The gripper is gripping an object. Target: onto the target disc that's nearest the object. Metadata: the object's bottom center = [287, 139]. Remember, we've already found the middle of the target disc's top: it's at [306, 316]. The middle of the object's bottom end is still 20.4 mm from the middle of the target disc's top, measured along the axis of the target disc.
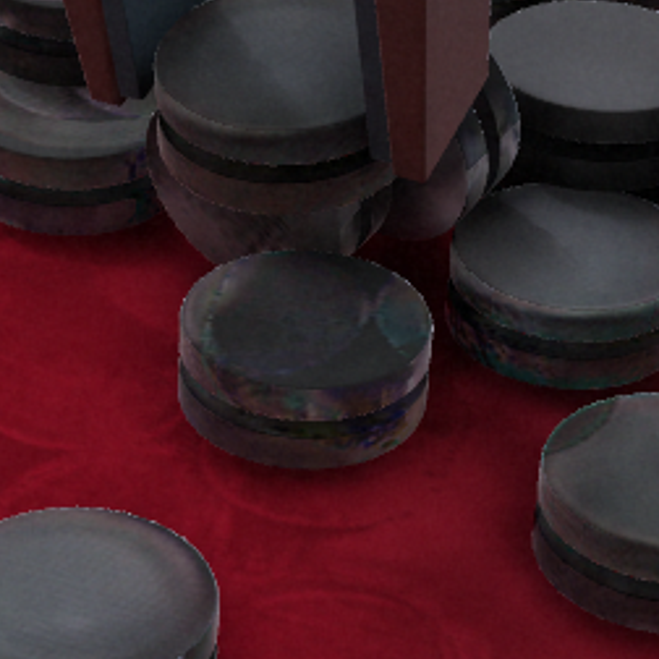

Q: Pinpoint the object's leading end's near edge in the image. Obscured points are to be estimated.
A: [283, 217]

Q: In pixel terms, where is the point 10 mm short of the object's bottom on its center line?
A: [285, 73]

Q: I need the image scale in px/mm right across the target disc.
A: 7.7

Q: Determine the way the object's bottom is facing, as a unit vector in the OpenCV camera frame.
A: [0.05, 0.71, 0.71]

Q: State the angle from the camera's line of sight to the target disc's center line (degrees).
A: 57°

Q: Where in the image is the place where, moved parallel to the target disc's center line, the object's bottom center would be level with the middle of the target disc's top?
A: [281, 274]

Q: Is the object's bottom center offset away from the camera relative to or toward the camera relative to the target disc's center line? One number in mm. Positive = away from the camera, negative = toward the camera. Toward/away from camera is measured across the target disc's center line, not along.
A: 9.8

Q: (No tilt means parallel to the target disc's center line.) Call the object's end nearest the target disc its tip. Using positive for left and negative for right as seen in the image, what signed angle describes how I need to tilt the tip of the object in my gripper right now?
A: 3°

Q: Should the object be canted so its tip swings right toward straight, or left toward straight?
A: Left

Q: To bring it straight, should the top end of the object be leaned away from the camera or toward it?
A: Lean it 6 degrees away from the camera.
